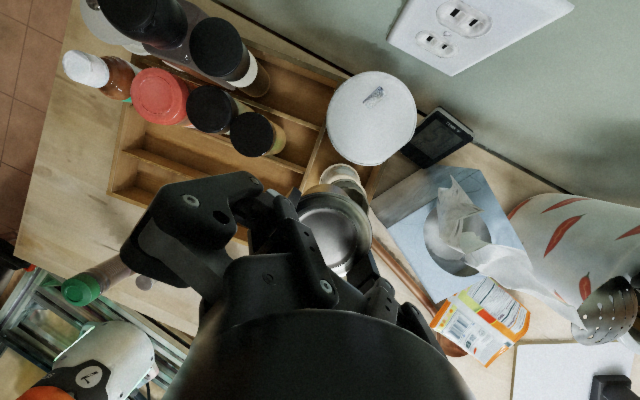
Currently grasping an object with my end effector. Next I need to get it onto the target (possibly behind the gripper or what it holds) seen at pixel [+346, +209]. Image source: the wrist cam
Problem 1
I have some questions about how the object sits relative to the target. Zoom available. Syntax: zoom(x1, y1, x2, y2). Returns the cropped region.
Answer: zoom(260, 140, 400, 280)
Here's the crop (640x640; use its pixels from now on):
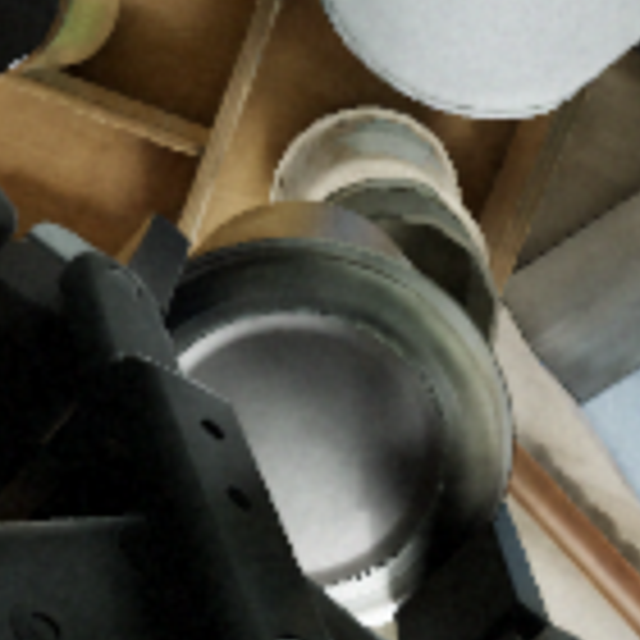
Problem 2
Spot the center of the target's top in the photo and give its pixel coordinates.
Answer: [394, 316]
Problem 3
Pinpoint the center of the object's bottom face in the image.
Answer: [295, 318]
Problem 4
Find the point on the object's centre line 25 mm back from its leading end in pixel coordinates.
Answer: [293, 367]
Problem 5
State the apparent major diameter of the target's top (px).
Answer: 211
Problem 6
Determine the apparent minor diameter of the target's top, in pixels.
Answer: 202
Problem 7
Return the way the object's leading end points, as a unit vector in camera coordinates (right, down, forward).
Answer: [0.03, -0.30, 0.95]
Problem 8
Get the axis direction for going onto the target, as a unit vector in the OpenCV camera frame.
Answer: [0.04, -0.22, 0.98]
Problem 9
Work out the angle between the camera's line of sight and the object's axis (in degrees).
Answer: 20
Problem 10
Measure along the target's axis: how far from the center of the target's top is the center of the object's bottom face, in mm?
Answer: Can't tell exactly at this size: probably 0 to 23 mm. A closer look would settle it.
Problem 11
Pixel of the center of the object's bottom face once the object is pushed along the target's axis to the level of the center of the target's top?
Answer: [296, 310]
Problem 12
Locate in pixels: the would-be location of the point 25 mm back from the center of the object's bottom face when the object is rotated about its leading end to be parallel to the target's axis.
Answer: [293, 355]
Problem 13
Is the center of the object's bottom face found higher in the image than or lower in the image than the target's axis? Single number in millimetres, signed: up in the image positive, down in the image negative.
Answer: 1.1
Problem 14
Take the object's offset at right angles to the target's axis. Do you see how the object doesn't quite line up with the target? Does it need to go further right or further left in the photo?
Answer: It needs to go further right.
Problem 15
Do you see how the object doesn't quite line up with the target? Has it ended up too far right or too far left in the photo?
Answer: It's ended up too far left.
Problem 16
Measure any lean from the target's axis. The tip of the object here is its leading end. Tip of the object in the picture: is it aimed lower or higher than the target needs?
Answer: higher
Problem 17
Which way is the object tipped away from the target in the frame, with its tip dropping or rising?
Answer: rising
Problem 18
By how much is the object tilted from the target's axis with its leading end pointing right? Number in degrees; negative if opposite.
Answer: 0
